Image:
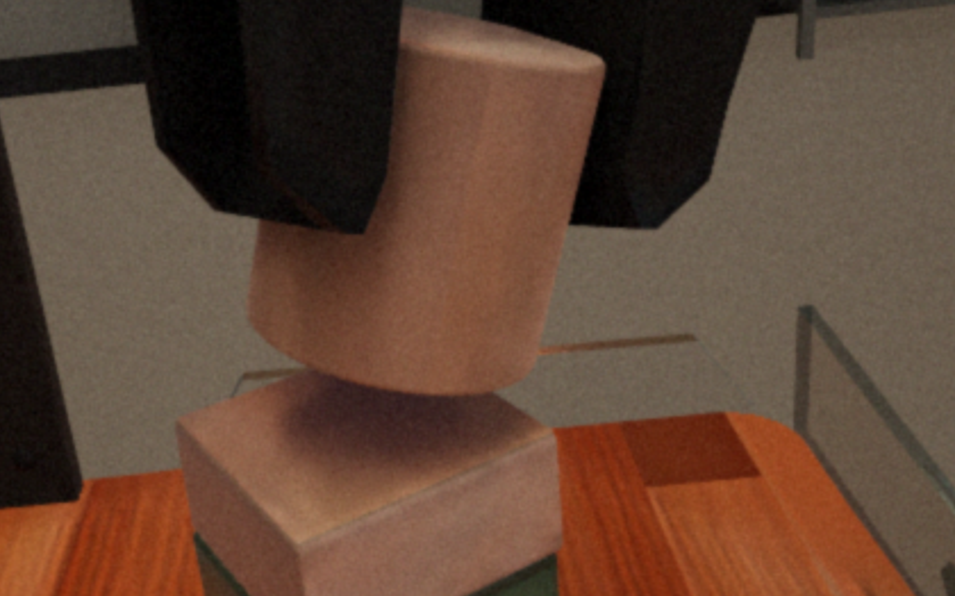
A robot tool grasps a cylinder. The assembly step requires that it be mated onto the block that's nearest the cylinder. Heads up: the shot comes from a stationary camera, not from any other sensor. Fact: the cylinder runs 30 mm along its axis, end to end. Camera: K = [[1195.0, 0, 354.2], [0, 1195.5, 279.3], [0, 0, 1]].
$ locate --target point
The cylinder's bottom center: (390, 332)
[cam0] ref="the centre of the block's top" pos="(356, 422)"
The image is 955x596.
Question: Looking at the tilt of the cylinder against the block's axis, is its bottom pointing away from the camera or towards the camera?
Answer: towards
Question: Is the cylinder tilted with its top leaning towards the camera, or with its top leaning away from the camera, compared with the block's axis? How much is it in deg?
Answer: 4 degrees away
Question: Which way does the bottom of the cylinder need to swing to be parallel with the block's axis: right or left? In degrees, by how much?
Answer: 16 degrees right
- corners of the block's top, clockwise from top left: (168, 414), (402, 330), (562, 430), (294, 545)
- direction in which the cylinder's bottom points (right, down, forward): [-0.17, 0.93, 0.33]
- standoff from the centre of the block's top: 10.0 mm
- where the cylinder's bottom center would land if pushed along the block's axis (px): (398, 419)
